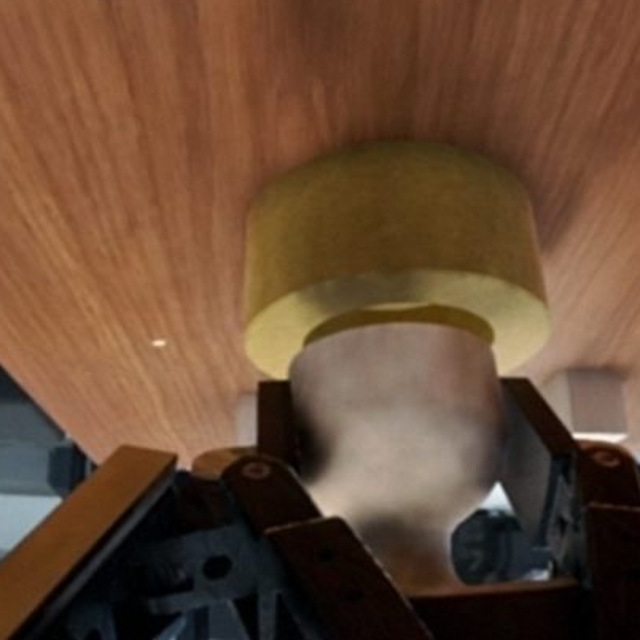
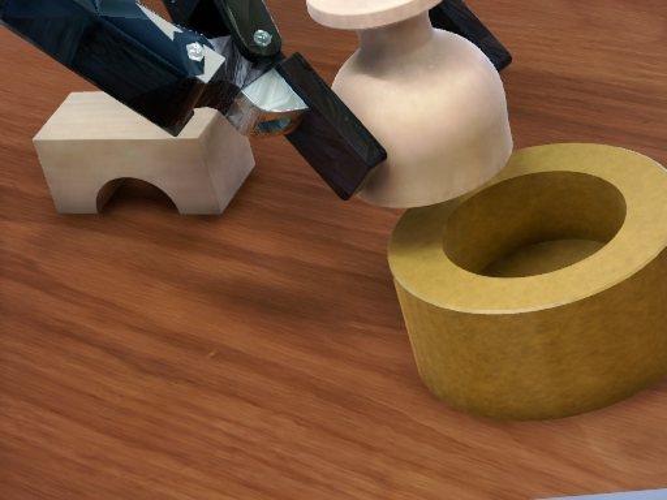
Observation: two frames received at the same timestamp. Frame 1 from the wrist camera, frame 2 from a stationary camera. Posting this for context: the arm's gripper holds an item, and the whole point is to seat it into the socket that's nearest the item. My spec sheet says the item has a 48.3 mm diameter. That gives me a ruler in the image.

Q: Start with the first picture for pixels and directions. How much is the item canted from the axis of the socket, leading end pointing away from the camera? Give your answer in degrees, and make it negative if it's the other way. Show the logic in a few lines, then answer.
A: If it were straight, the item would be seen about 68° from end-on
It's seen about 67° from end-on
Its tail end leans 68 - 67 = 1° towards the camera, so its leading end points away from the camera
Answer: +1
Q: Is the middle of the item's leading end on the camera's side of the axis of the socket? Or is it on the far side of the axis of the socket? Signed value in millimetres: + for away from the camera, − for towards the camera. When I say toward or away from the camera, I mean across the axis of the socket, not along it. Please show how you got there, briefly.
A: The first picture: leading end at [391, 368], socket at [398, 346]
The second picture: leading end at [430, 162], socket at [533, 222]
Let g be the gap along the axis, d the offset away from the first picture's camera, and s the offset to the right in the first picture
s ≈ -2.0 mm
In the first picture it looks 4.7 mm out along the axis: 0.92 g + 0.4 d = 4.7
In the second picture it looks -23.5 mm across the axis (right is positive): 0.81 d + 0.59 s = -23.5
Solving: g = 17.1 mm, d = -27.6 mm
Answer: -27.6
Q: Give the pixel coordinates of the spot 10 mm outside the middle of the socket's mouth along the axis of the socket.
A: [401, 381]
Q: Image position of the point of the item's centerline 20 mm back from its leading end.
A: [397, 454]
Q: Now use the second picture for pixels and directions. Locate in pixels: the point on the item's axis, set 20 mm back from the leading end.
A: [413, 99]
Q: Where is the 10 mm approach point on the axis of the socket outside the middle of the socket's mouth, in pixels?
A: [525, 192]
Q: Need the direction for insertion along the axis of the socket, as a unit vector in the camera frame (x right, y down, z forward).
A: [0.23, 0.82, 0.53]
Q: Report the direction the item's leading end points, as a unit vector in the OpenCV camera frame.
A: [0.25, 0.82, 0.51]
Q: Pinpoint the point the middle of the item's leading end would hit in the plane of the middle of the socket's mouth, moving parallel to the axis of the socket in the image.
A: [443, 214]
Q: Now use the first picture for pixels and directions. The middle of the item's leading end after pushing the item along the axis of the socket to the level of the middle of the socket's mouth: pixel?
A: [387, 299]
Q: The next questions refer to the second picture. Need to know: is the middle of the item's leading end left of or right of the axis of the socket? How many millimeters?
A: 23.2 mm left
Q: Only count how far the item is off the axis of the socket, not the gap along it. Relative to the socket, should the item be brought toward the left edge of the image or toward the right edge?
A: It should be brought toward the right edge.
